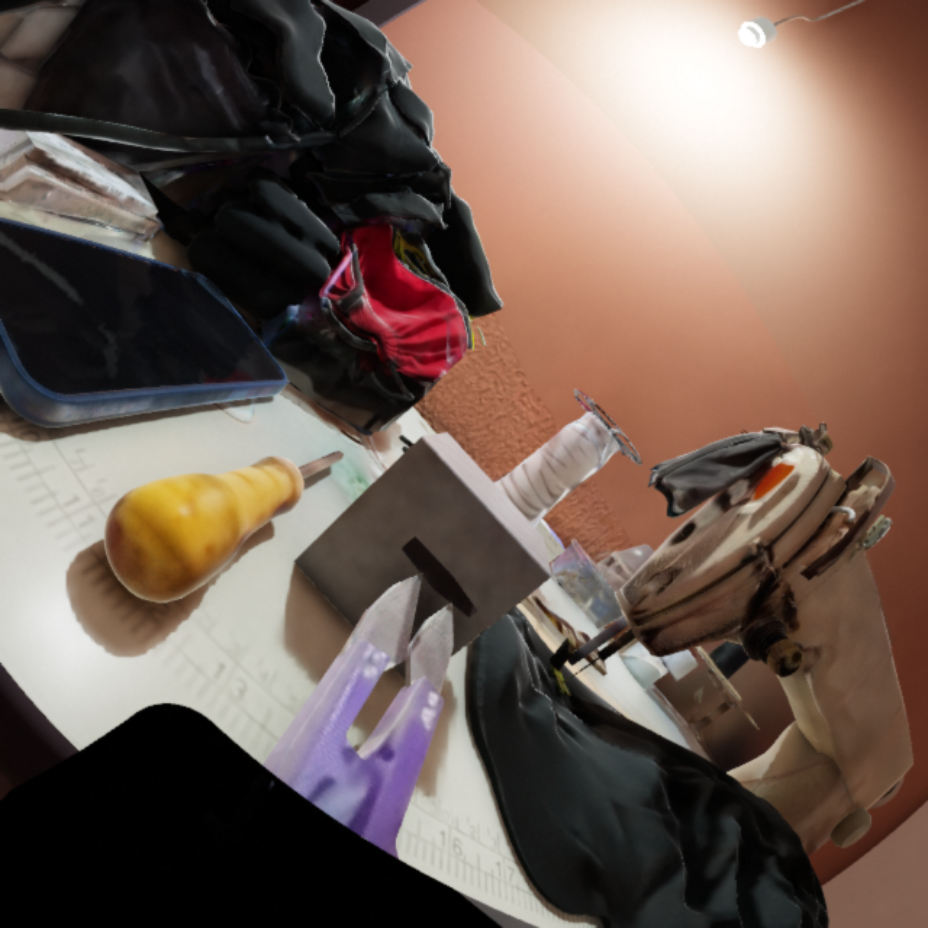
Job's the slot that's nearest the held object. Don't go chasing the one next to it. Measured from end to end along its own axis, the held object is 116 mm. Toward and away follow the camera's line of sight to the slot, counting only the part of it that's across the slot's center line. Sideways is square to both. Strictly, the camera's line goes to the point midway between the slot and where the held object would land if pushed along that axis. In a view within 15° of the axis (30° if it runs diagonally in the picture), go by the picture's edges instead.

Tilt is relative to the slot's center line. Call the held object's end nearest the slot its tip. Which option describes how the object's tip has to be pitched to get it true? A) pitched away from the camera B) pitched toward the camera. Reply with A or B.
A

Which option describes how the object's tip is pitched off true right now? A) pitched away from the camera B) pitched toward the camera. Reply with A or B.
B

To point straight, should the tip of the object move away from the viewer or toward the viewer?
away
